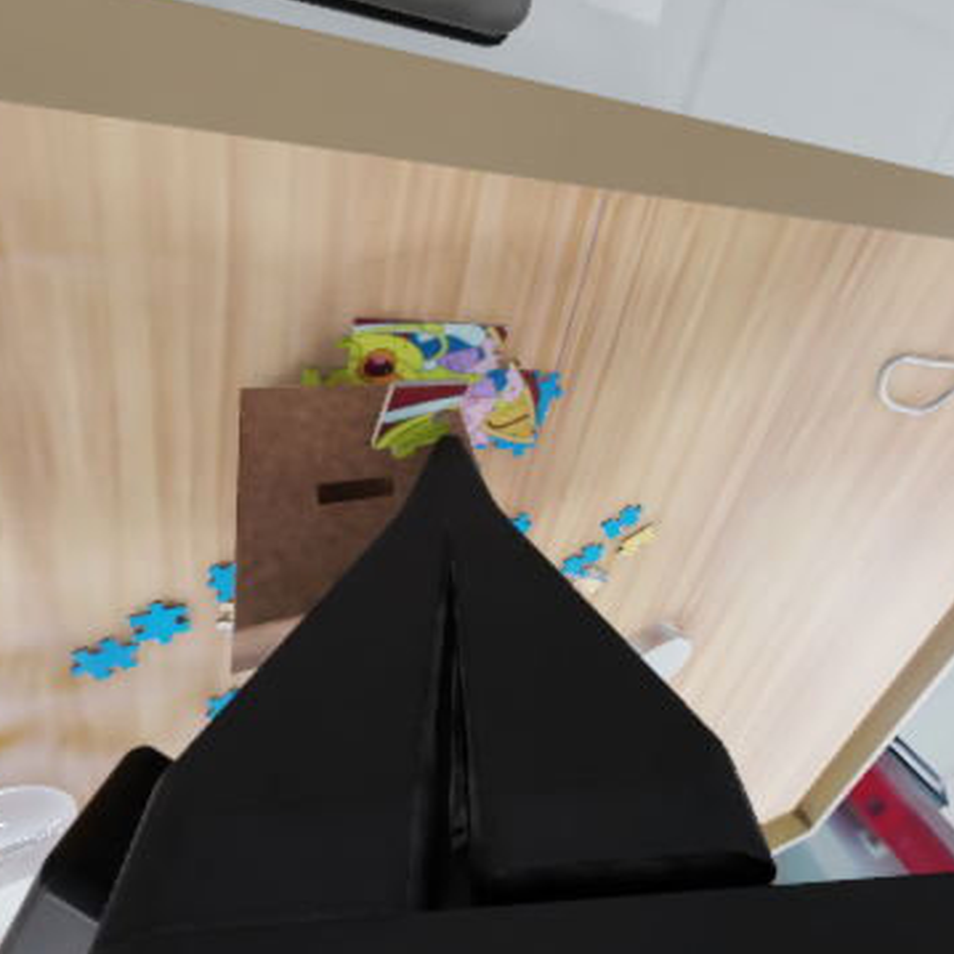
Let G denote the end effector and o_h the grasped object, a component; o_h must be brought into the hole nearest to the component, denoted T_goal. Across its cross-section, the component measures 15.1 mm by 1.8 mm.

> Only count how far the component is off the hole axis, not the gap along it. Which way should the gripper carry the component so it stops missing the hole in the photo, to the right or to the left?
It should carry it to the left.
